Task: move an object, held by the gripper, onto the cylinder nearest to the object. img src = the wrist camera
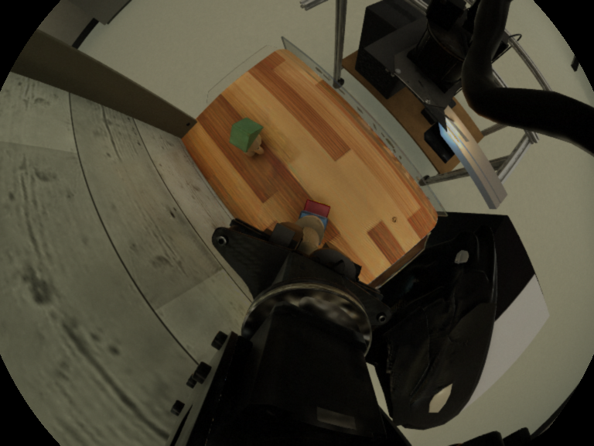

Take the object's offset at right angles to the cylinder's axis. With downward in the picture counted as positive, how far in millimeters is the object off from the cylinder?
+7 mm
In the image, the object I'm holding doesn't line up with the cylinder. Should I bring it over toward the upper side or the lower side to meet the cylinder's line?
upper
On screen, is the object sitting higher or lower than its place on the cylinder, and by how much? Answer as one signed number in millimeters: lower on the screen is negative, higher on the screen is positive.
-7 mm
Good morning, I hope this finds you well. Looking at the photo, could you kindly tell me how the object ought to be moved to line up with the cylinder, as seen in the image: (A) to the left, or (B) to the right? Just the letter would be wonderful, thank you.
B
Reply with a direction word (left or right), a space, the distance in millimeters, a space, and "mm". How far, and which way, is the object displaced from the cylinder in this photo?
left 2 mm
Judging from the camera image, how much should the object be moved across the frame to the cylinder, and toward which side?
2 mm toward the right
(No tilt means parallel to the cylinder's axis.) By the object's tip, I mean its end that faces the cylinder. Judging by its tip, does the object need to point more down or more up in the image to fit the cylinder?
down
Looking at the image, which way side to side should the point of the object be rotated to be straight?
Right
